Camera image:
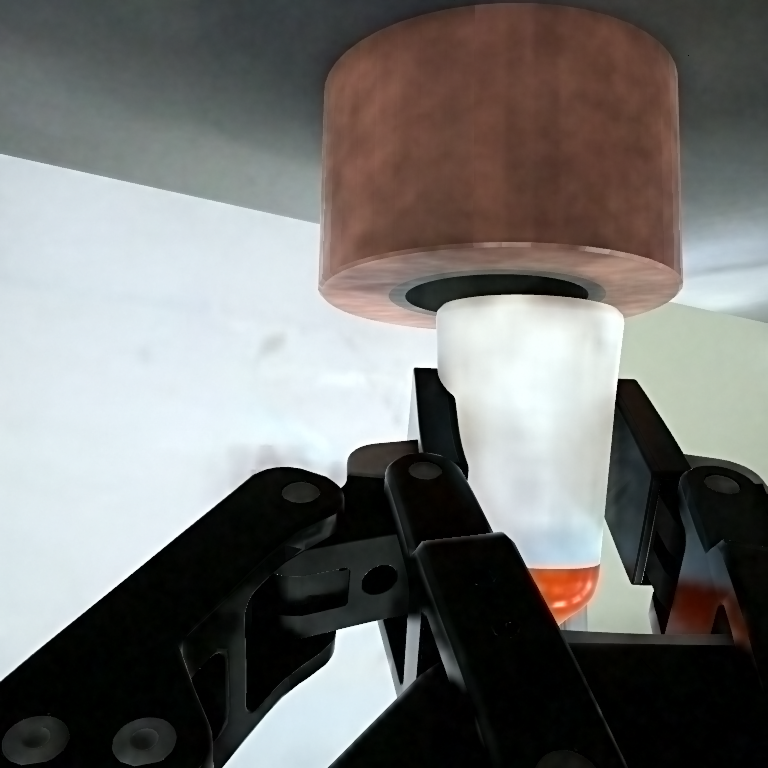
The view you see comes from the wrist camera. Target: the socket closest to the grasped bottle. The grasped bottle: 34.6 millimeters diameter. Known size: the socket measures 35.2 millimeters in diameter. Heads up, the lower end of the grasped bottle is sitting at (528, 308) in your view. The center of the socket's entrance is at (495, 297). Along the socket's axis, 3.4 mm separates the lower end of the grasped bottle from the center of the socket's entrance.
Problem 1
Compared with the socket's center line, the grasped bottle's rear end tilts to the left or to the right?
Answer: left
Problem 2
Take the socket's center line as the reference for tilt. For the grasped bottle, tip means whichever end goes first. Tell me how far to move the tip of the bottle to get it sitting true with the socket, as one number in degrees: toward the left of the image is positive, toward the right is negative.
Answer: 2.3°
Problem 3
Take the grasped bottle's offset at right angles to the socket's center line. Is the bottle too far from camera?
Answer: No
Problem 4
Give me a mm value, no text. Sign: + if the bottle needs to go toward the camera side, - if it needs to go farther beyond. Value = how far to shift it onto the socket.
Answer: -5
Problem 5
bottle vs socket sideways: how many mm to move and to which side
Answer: 6 mm, left
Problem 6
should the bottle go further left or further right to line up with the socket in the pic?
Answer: further left
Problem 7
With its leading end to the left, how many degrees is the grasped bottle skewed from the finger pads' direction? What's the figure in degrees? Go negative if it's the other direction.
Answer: -0.5
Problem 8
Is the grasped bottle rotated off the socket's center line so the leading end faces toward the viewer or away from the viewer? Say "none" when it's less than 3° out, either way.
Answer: toward
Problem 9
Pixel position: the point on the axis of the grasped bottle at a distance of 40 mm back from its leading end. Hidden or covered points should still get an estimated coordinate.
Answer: (520, 523)
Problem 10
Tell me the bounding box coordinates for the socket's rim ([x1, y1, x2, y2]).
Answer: [405, 274, 588, 316]
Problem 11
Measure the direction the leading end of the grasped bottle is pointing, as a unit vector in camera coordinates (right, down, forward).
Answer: [0.05, -1.00, 0.06]
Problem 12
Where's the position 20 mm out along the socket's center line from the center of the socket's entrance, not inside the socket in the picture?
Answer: (495, 399)
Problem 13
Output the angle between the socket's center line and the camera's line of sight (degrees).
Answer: 76.6°
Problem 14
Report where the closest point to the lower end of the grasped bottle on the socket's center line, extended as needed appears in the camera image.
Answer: (495, 314)
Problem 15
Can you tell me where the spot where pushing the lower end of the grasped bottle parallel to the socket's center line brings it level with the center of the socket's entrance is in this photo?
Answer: (528, 290)
